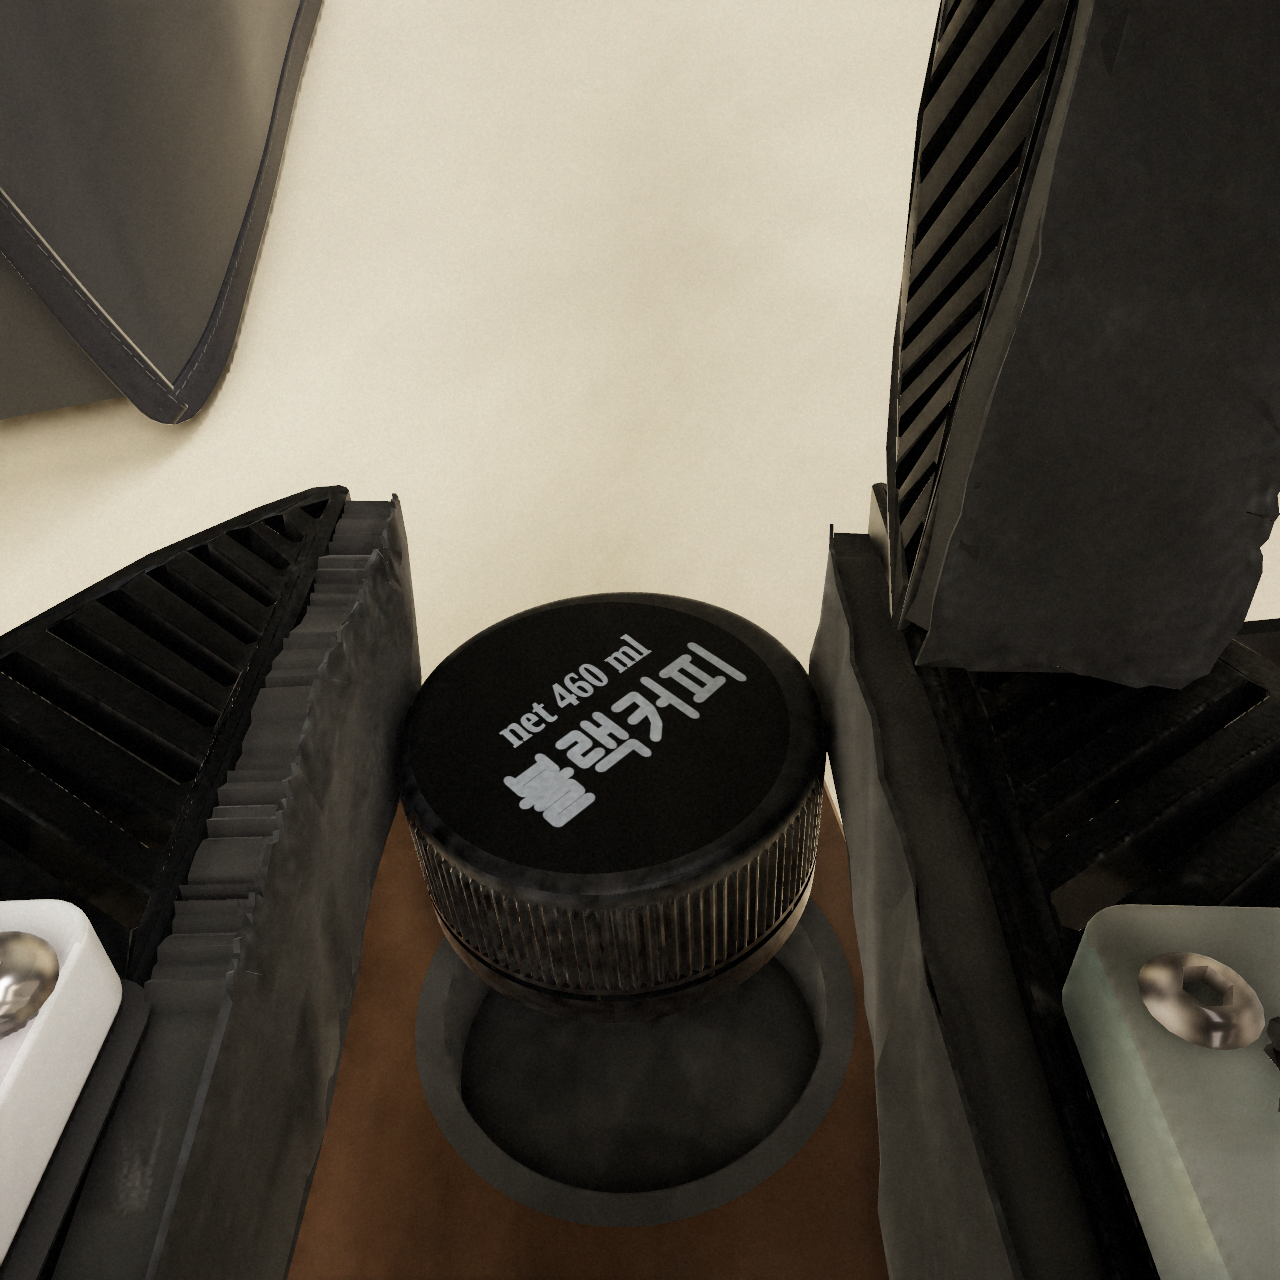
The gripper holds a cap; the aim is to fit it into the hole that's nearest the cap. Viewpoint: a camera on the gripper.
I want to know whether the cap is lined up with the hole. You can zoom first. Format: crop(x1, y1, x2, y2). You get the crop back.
crop(140, 500, 920, 1280)
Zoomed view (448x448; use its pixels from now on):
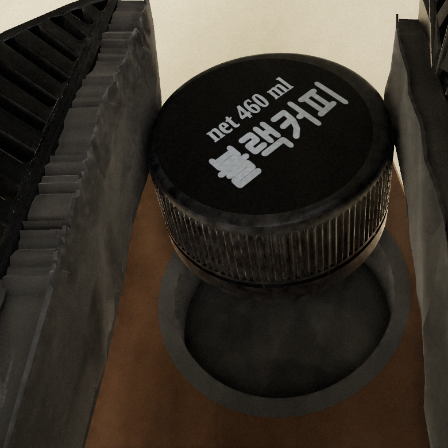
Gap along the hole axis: 15.3 mm
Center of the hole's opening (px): [284, 285]
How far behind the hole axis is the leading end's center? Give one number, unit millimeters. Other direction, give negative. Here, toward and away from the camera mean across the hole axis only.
7.7
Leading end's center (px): [277, 201]
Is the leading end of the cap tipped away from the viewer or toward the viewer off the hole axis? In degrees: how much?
1° away
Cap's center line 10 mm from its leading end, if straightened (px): [274, 163]
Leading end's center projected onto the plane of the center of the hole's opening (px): [281, 251]
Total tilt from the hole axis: 1°
